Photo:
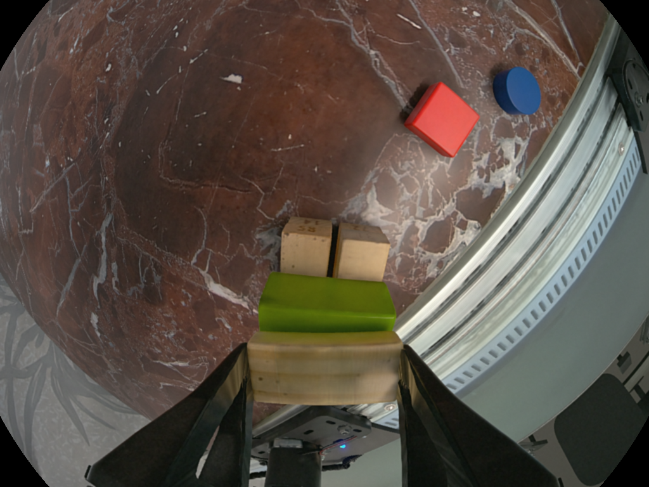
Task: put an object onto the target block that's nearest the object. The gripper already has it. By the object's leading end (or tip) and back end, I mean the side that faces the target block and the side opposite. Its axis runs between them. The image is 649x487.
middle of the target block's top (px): [324, 337]
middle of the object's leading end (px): [325, 361]
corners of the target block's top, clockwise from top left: [256, 303], [398, 316], [382, 361], [260, 351]
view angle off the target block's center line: 44 deg
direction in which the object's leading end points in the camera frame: [0.02, -0.03, 1.00]
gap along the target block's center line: 9 mm
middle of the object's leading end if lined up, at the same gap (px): [324, 351]
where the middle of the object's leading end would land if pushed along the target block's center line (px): [326, 347]
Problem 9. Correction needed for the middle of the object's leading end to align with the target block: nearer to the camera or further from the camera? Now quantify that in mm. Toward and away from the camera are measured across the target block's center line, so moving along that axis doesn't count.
nearer, 7 mm
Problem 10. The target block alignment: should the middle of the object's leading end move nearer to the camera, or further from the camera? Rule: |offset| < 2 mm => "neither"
nearer
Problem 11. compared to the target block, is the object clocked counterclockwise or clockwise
counterclockwise
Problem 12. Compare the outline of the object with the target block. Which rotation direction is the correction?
Clockwise
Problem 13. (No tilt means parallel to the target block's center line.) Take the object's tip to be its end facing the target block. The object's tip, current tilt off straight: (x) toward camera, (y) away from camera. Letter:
y
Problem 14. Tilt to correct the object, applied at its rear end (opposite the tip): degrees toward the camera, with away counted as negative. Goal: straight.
-21°
